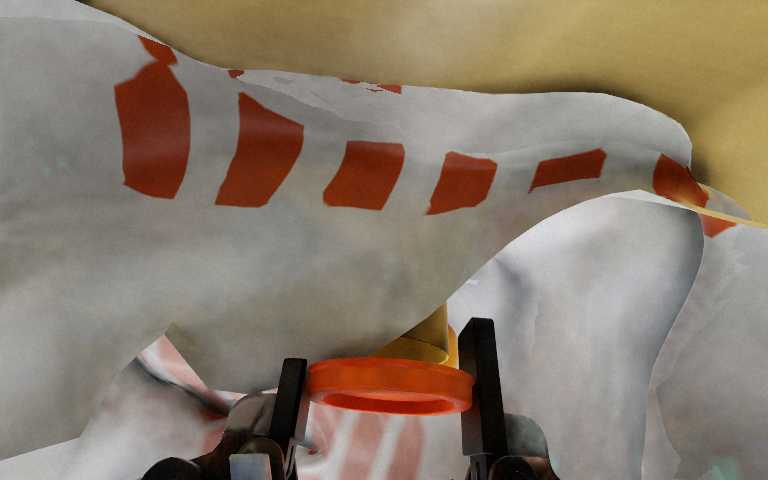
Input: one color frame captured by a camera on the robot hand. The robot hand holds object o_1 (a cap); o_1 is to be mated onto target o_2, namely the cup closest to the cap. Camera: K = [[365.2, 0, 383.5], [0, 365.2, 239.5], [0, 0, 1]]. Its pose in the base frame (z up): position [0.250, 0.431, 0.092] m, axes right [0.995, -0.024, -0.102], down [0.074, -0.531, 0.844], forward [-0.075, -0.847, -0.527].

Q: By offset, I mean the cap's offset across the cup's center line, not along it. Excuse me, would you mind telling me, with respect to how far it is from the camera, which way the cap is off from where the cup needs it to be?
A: Too near the camera
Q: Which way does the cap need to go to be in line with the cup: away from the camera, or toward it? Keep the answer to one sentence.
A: It needs to go away from the camera.
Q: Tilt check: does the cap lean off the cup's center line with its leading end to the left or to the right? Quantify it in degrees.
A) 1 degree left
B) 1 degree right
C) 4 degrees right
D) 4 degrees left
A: D
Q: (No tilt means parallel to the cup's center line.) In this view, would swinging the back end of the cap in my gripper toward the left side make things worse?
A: No
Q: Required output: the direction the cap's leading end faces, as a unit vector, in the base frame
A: [-0.06, 0.00, -1.00]
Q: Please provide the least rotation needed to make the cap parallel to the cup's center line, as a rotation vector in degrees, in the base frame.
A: [0, -4, 0]
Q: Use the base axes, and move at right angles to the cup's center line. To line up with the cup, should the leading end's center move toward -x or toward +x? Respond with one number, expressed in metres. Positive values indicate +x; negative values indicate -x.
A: -0.0023
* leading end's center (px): (389, 377)
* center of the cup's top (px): (387, 352)
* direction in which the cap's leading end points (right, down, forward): [0.04, -0.85, 0.53]
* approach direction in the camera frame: [0.10, -0.84, 0.53]
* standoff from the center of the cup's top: 0.0123 m
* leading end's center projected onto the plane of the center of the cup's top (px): (393, 339)
